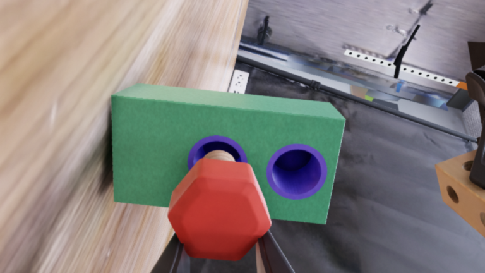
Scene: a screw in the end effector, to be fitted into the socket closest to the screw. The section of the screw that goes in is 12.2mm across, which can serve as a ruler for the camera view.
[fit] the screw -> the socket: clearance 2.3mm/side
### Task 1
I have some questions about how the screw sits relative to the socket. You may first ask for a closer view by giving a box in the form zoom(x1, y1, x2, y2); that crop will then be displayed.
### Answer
zoom(170, 90, 320, 240)
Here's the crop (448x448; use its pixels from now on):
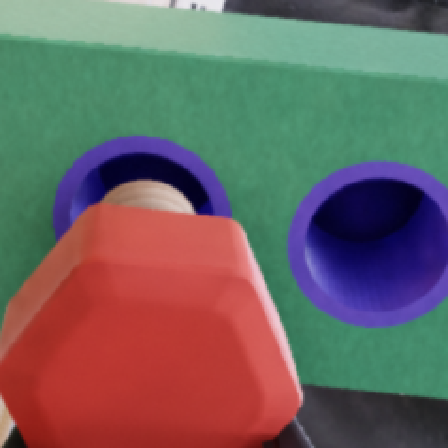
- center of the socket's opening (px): (142, 221)
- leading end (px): (144, 226)
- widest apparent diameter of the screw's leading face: 107 px
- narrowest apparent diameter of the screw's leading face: 97 px
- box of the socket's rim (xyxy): [70, 153, 214, 287]
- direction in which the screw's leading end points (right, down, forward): [-0.08, -0.33, 0.94]
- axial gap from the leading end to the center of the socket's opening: 1.4 mm
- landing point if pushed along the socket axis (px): (145, 221)
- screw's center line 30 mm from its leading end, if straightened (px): (104, 360)
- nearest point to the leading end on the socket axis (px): (140, 226)

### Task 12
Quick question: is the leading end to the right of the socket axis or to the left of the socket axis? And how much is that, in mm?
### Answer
right, 0.4 mm

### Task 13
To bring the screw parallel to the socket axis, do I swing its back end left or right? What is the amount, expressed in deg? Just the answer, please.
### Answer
left, 7 degrees

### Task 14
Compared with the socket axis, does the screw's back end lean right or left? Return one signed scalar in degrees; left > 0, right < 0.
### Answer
-7
